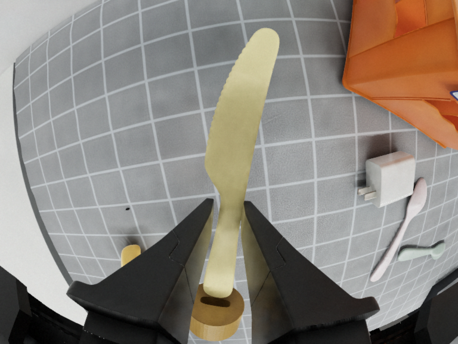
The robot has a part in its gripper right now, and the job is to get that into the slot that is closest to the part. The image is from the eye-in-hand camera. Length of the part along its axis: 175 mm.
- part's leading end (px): (216, 296)
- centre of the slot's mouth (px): (215, 301)
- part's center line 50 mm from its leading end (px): (222, 256)
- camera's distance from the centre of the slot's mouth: 17.1 cm
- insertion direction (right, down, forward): [-0.12, 0.96, 0.27]
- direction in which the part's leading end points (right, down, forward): [-0.12, 0.91, 0.40]
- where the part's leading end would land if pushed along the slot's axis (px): (216, 298)
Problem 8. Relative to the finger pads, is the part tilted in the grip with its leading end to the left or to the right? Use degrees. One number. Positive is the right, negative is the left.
-3
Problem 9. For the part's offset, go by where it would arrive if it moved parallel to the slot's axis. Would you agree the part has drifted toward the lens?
No
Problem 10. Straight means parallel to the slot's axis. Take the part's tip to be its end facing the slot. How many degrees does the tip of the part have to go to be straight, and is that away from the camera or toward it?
8°, toward the camera
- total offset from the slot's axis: 4 mm
